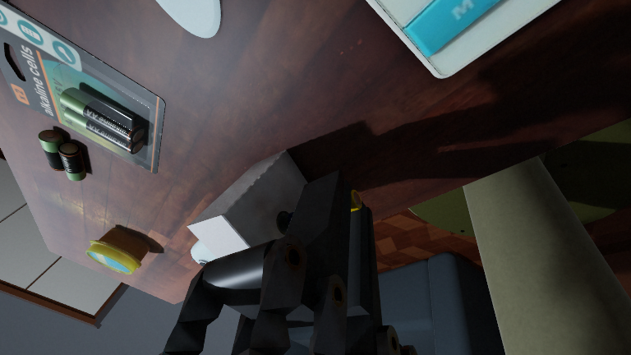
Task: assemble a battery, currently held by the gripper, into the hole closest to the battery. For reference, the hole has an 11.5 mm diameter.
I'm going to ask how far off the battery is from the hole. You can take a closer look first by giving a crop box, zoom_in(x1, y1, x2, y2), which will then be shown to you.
zoom_in(240, 170, 340, 270)
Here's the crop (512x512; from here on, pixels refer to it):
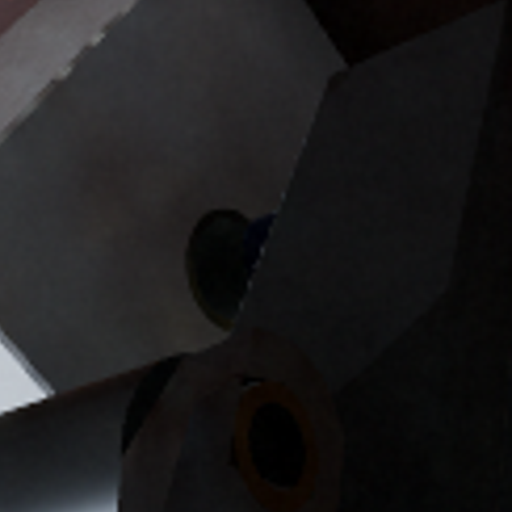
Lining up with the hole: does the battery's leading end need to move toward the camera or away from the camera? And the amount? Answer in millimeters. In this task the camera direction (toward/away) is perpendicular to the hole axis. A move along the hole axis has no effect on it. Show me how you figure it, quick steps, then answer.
Leading end at x=260, y=263, hole at x=230, y=269
Gap along the axis ≈ 2.6 mm
Pushed straight in, it lands at x=244, y=267
Its miss has a component of 13.7 px away from the camera
Scale that way ≈ 5.94 px/mm
Offset = 13.7 / 5.94 = 2.3 mm
So: 2.3 mm toward
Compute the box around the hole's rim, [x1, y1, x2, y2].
[194, 219, 264, 319]
